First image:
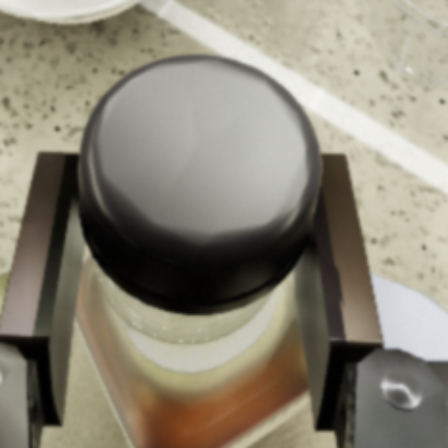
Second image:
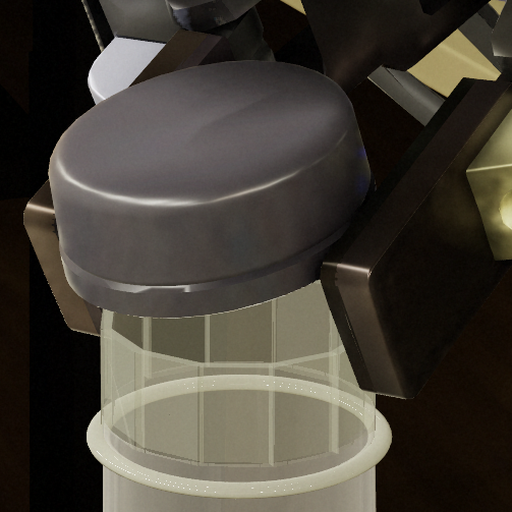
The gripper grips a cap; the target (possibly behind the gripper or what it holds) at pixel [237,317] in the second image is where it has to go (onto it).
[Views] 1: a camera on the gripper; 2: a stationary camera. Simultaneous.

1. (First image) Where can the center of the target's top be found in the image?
(185, 214)
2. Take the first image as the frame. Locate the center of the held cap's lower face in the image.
(195, 196)
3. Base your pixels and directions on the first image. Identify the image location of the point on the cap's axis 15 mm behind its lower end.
(200, 146)
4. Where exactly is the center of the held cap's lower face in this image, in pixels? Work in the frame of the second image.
(223, 238)
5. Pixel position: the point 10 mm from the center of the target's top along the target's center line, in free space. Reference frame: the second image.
(237, 241)
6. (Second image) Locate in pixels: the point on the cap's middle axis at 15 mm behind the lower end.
(199, 131)
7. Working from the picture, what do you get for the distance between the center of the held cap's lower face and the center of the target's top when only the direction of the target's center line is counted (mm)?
10 mm
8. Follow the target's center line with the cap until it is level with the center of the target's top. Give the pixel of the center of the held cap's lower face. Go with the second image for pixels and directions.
(223, 313)
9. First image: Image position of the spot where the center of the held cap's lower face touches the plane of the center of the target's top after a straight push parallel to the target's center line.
(197, 214)
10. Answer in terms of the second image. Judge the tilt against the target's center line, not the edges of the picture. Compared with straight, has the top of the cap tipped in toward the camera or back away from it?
It has tipped 7.0 degrees in toward the camera.
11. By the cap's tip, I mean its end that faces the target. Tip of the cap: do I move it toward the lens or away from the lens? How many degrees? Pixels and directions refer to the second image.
Toward the lens, 7.0°
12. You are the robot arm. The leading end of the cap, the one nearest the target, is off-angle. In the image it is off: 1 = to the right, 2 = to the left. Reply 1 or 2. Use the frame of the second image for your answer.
1
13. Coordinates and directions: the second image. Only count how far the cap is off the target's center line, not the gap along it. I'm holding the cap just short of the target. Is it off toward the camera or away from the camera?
It's off away from the camera.
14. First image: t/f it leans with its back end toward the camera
false
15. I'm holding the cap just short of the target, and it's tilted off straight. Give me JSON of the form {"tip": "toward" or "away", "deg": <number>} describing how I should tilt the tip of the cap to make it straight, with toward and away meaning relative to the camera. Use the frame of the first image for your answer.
{"tip": "away", "deg": 11.3}
